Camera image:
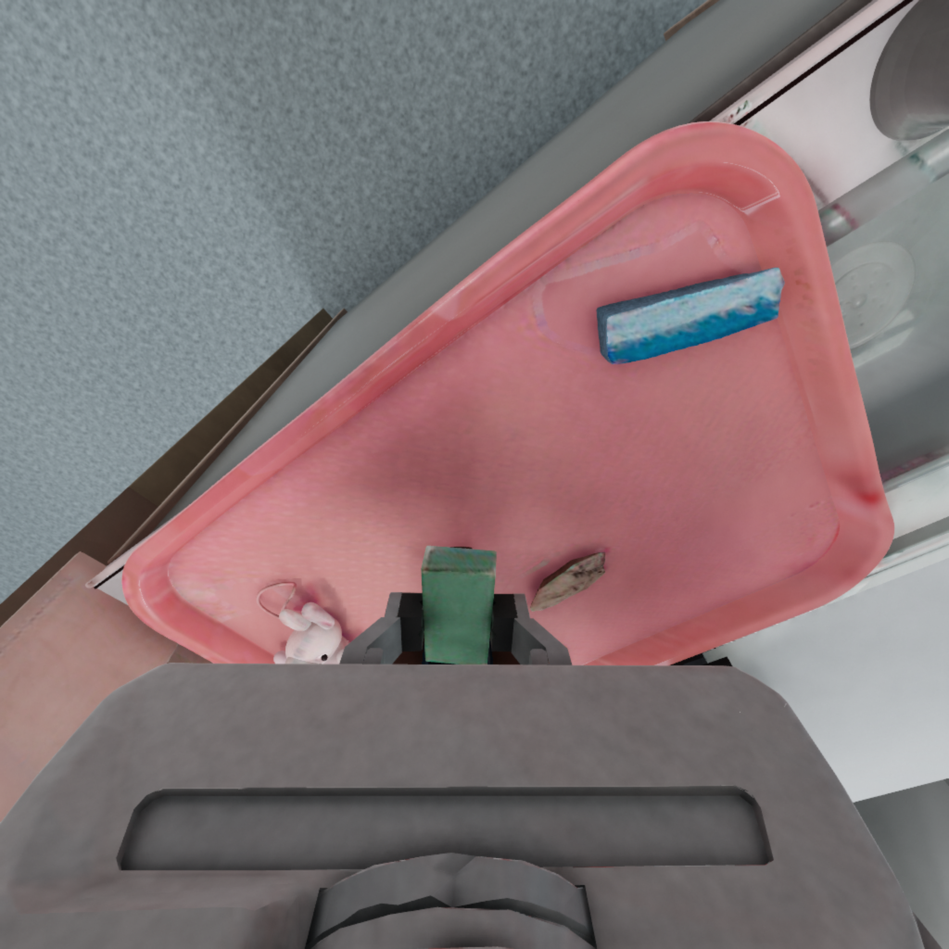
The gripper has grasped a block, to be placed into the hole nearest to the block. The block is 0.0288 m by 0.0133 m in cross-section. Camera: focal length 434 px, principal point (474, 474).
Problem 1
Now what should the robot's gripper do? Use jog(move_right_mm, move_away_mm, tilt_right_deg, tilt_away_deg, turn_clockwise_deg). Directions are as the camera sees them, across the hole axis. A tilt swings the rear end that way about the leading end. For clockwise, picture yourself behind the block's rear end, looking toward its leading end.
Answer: jog(0.1, 0.1, -1, 1, -5)

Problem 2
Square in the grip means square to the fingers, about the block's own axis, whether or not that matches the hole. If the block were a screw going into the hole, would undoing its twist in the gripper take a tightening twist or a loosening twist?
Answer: It would take a loosening twist of 5 degrees.

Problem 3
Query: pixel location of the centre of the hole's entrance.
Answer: (457, 655)

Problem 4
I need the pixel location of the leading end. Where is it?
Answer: (457, 651)

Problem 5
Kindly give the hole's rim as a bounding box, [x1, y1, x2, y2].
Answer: [424, 641, 490, 670]

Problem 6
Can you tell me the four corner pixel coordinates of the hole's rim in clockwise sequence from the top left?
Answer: (426, 641), (489, 641), (490, 670), (424, 670)

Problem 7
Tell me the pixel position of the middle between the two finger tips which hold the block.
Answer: (457, 603)

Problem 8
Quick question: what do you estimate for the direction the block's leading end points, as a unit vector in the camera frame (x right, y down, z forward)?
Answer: [-0.04, 0.82, 0.57]

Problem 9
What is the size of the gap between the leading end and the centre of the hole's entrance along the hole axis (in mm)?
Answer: 3.0 mm

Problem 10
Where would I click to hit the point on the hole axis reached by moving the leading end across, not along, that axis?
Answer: (457, 651)

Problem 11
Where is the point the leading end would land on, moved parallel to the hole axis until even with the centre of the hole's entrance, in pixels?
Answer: (457, 655)
